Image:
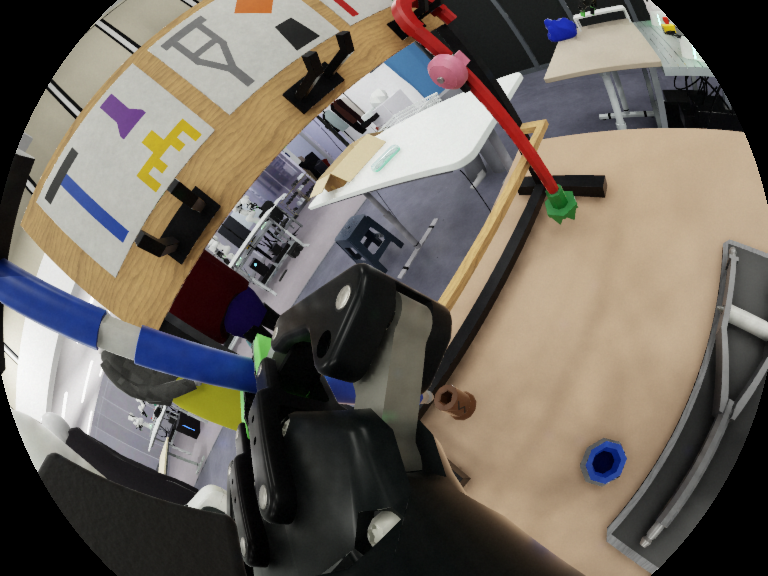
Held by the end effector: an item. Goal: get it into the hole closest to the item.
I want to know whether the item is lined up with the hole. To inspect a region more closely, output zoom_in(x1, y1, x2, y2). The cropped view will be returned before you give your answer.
zoom_in(380, 370, 480, 470)
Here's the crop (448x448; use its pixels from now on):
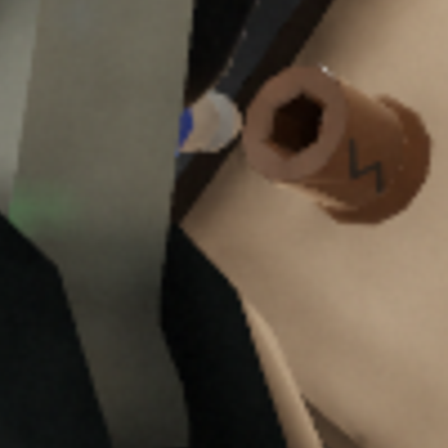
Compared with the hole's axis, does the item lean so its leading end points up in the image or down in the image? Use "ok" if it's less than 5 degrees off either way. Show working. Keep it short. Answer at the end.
Leading end at (224, 121)
10 mm back along its center line: (197, 120)
If it were straight, that would be at (196, 108)
The difference has a component of 10.5 px down in the image
At about 5.11 px/mm, that's 10.5 / 5.11 = 2.1 mm
Its rear end leans asin(2.1 / 10) = 12° that way, so its leading end points up in the image
So: up
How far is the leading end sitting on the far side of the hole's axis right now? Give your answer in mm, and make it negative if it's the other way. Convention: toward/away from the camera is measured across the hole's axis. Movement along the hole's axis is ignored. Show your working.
Leading end at (224, 121), hole at (291, 121)
Gap along the axis ≈ 36.0 mm
Pushed straight in, it lands at (310, 161)
Its miss has a component of 35.5 px closer to the camera
Scale that way ≈ 3.65 px/mm
Offset = 35.5 / 3.65 = 9.7 mm
So: -9.7
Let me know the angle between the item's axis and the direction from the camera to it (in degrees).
32 degrees
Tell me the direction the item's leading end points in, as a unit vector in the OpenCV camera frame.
[0.65, 0.34, 0.68]
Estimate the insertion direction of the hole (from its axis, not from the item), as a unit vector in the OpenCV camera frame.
[0.65, 0.54, 0.53]
